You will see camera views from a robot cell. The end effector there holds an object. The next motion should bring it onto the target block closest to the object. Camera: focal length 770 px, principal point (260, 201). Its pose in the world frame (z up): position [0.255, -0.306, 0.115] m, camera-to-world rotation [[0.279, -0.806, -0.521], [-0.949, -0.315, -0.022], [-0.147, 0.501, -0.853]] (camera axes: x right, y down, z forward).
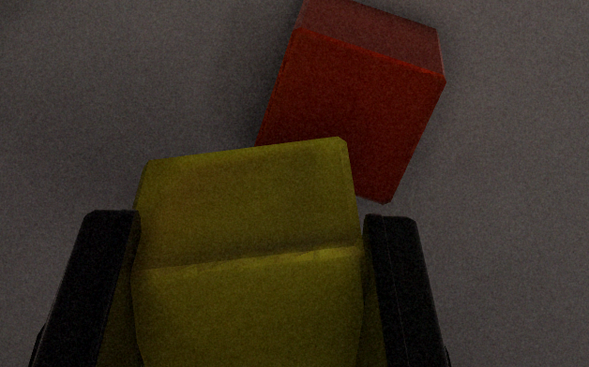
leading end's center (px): (258, 228)
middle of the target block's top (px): (344, 122)
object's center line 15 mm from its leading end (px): (257, 289)
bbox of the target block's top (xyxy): [248, 24, 450, 209]
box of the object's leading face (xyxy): [142, 132, 362, 309]
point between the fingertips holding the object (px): (249, 270)
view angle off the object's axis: 36 degrees
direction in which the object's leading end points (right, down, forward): [0.01, -0.55, 0.83]
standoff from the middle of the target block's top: 32 mm
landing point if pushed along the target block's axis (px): (283, 139)
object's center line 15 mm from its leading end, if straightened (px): (242, 284)
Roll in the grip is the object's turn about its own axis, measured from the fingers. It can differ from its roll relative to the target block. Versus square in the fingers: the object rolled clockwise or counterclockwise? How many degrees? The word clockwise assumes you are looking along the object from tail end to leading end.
11 degrees counterclockwise
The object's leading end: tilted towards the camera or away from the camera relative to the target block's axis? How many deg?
2 degrees towards
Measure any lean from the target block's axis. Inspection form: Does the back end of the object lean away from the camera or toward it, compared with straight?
The back end leans 2° away from the camera.
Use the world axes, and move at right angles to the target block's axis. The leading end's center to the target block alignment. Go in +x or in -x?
+x
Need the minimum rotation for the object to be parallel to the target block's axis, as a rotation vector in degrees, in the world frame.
[-8, 1, 0]
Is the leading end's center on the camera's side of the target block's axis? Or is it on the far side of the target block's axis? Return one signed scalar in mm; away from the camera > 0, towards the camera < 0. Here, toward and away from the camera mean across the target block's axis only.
6
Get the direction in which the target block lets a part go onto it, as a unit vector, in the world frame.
[0.00, 0.00, -1.00]
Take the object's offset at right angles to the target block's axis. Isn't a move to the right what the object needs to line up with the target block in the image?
Yes
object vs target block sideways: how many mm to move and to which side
11 mm, right
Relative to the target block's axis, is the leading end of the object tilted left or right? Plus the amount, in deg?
8 degrees left
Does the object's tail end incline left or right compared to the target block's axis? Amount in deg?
8 degrees right
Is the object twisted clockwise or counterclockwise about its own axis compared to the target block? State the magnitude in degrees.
25 degrees counterclockwise
